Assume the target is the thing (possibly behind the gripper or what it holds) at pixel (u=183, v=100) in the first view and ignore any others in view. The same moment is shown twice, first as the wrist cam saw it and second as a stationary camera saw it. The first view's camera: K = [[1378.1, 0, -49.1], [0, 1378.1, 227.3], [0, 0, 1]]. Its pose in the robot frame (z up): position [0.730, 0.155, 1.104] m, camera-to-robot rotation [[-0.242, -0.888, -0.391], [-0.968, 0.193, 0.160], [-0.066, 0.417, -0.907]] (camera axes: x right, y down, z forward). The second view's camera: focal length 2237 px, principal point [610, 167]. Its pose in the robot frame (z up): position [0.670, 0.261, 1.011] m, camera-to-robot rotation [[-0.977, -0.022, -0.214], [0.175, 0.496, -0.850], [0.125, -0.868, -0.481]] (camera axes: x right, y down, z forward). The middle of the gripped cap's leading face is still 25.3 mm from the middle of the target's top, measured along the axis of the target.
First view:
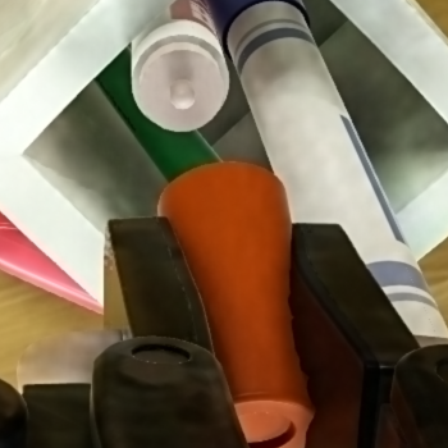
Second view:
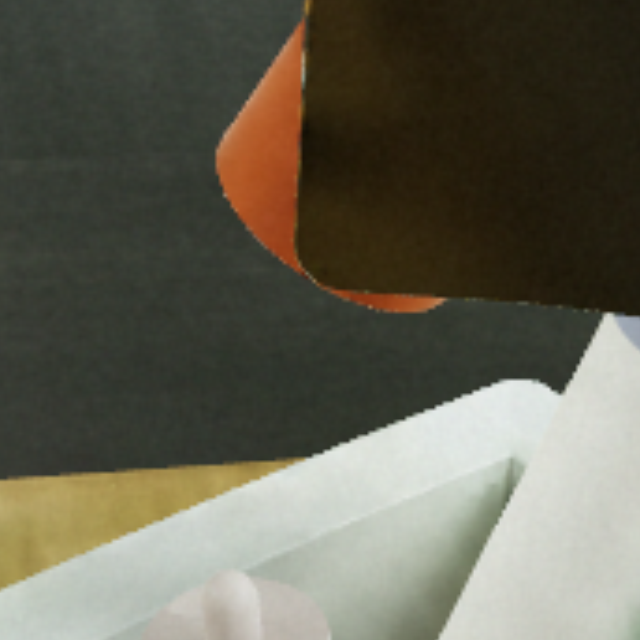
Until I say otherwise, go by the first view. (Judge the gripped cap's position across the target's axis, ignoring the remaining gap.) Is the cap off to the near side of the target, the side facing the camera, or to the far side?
far
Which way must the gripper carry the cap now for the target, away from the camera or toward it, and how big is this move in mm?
Toward the camera, 5.0 mm.
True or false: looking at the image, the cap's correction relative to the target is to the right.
False
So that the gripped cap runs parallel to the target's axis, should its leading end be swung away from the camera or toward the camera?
away
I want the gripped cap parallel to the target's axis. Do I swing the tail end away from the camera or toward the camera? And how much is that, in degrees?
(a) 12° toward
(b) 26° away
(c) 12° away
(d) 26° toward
d
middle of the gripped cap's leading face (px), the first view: [221, 202]
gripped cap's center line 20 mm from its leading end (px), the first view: [241, 335]
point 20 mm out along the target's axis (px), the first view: [197, 153]
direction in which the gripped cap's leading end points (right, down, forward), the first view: [0.01, -0.78, 0.62]
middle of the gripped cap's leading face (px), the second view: [335, 218]
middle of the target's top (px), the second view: [231, 578]
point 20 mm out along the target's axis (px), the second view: [245, 310]
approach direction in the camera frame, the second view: [-0.12, 0.87, 0.48]
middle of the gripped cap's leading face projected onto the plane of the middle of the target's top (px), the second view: [308, 560]
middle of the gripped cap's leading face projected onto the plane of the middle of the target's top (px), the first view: [201, 130]
